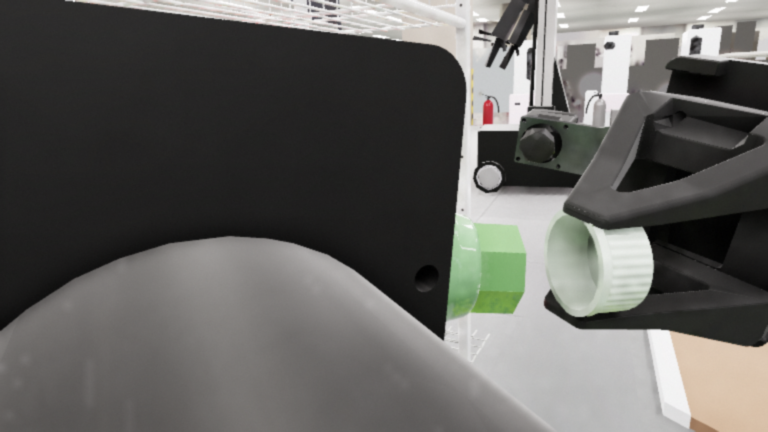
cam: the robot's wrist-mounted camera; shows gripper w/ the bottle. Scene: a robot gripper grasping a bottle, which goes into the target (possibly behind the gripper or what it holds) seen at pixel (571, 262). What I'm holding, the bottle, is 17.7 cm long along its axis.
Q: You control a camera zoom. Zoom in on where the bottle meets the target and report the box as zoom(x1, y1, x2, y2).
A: zoom(370, 160, 590, 380)
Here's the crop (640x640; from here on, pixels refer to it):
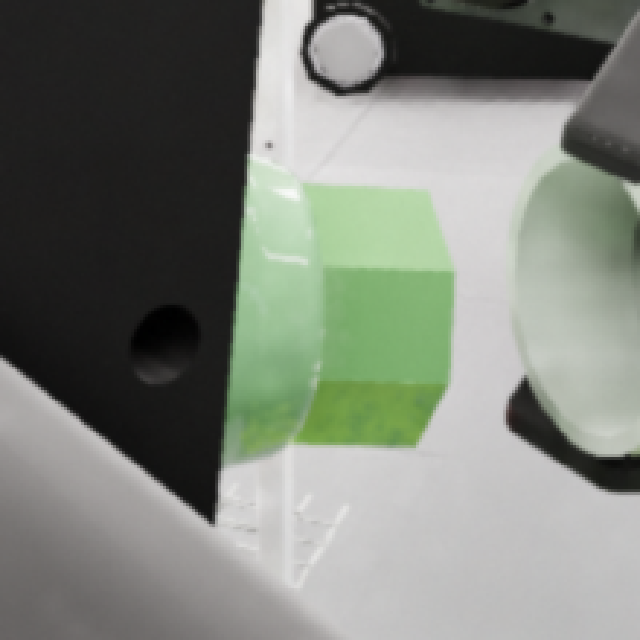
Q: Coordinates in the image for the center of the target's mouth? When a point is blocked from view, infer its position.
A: [585, 297]
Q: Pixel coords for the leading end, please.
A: [402, 313]
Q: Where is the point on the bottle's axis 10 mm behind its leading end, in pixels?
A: [305, 309]
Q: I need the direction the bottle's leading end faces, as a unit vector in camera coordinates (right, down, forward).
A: [0.99, 0.05, 0.12]
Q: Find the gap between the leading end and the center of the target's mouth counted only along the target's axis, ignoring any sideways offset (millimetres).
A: 19.7
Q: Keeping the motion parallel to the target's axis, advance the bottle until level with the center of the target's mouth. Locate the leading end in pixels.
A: [582, 296]
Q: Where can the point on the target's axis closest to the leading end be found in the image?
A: [404, 313]
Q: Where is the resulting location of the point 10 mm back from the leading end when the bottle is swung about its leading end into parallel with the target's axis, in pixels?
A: [307, 321]
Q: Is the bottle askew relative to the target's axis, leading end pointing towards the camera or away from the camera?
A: Towards
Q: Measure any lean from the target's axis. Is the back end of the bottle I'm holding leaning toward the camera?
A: No.
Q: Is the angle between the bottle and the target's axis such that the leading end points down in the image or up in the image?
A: Down
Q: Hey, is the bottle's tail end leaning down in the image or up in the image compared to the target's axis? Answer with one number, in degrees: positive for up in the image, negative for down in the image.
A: 7
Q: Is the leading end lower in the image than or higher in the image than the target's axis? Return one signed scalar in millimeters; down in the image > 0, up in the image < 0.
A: -0.1
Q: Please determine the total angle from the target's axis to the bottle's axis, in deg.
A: 7
